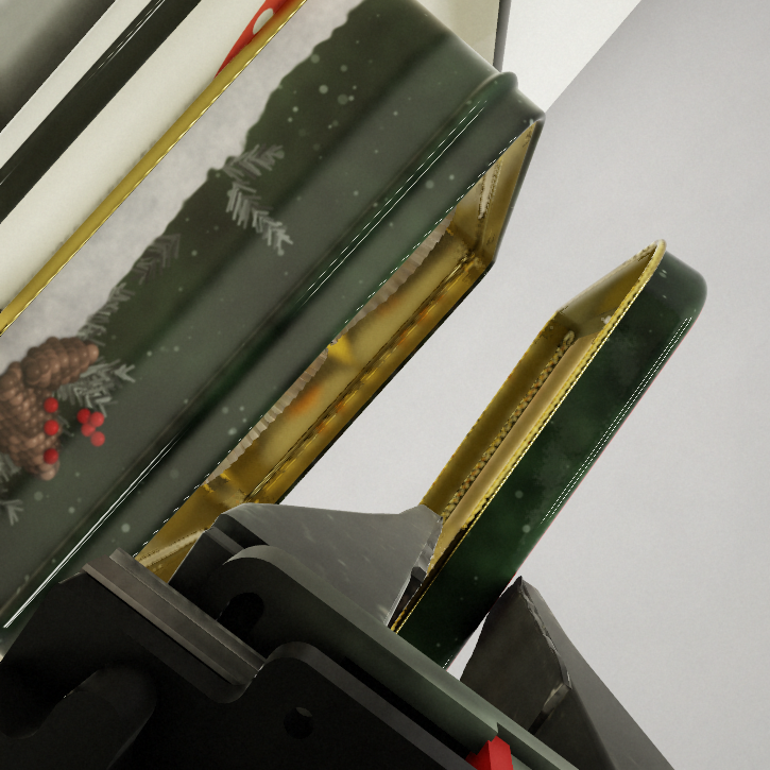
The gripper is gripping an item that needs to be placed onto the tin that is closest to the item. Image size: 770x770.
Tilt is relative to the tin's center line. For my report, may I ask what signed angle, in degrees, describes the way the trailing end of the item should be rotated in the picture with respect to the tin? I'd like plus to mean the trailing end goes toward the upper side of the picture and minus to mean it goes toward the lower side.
-6.9°

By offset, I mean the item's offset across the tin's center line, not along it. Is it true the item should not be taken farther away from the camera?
Yes

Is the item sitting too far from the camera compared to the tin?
Yes

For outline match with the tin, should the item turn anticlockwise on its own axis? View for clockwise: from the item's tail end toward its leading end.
No
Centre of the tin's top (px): [345, 398]
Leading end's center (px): [445, 489]
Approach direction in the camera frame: [-0.74, -0.67, 0.09]
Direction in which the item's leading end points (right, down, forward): [-0.81, -0.57, 0.08]

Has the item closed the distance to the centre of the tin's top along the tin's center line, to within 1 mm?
No
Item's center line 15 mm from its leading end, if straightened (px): [477, 519]
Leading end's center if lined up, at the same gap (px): [447, 491]
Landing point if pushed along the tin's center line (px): [348, 400]
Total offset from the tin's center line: 11.0 mm
